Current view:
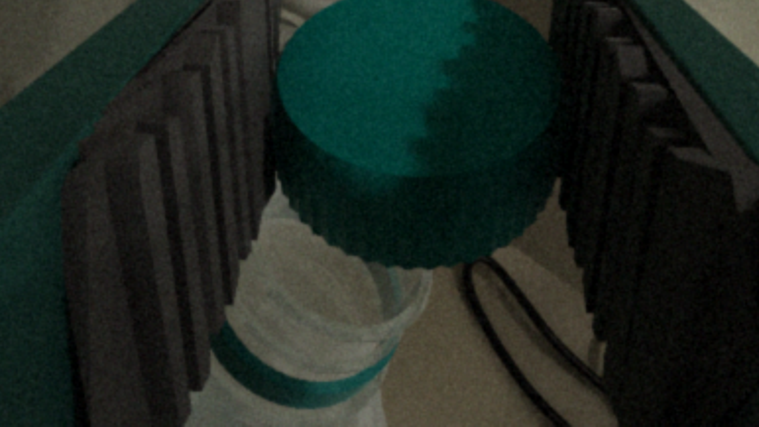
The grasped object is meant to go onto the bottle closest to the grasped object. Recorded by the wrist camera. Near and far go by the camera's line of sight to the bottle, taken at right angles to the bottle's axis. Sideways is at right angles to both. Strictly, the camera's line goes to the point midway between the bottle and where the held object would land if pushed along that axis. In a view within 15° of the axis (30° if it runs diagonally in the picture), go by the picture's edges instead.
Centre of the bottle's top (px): (344,235)
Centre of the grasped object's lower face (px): (416,144)
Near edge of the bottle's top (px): (289,311)
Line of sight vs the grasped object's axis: 42 degrees
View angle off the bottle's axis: 43 degrees
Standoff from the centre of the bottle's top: 21.9 mm
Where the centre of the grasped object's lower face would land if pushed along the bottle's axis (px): (336,253)
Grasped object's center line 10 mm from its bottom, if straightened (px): (460,83)
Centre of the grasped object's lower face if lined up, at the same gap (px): (423,127)
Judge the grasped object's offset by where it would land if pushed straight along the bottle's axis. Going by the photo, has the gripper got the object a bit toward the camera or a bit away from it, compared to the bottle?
A bit toward the camera, 3.2 mm.
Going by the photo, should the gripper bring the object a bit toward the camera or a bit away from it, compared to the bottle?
A bit away from the camera, 3.2 mm.
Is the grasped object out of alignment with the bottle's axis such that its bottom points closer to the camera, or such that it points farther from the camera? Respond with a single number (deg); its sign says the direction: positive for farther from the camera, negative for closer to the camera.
16
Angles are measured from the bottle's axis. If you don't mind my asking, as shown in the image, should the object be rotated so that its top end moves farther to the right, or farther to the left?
Its top end should move 22° farther to the right.
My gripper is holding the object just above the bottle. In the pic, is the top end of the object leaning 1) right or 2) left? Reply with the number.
2
